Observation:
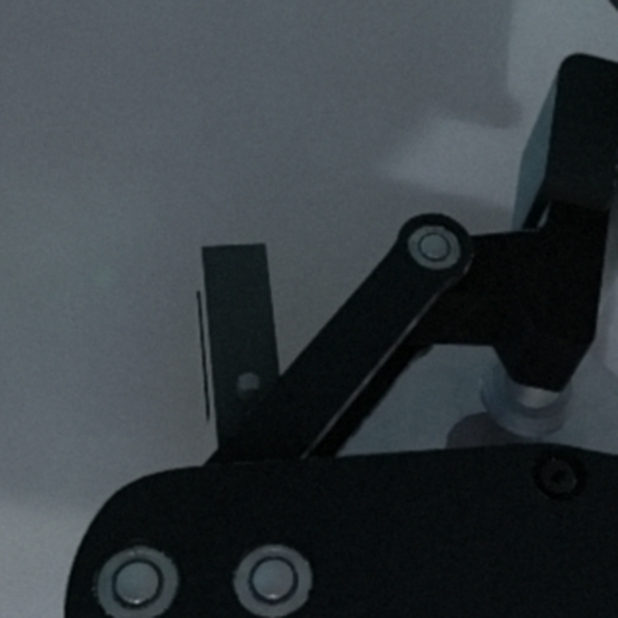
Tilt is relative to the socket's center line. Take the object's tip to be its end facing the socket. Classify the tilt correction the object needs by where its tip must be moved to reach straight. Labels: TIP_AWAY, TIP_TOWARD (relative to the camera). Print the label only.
TIP_TOWARD
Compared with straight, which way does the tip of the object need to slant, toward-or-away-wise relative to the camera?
Toward the camera
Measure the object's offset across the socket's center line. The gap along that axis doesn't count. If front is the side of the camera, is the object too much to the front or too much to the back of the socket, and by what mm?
Too much to the back, 0.8 mm.
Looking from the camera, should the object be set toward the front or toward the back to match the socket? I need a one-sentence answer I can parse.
It should be set toward the front.
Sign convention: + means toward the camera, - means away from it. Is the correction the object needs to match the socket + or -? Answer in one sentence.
The correction is +.
